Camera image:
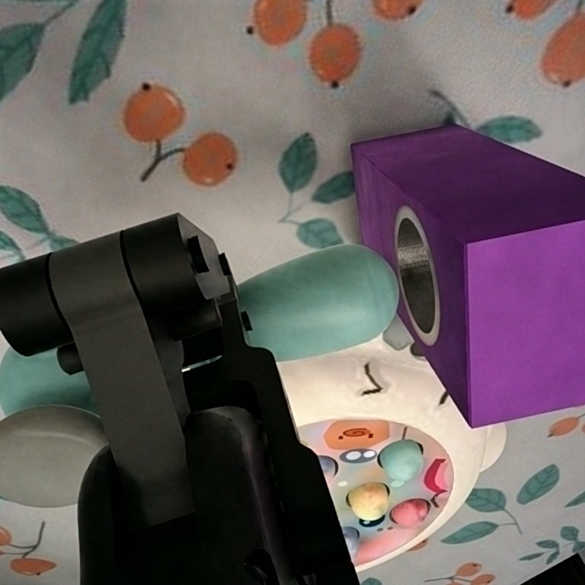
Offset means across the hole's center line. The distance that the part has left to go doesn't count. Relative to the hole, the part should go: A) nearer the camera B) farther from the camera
B

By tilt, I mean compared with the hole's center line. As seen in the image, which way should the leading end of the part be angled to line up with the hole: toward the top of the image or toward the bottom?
bottom

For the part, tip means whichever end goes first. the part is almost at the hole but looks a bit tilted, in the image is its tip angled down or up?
its tip is angled up.
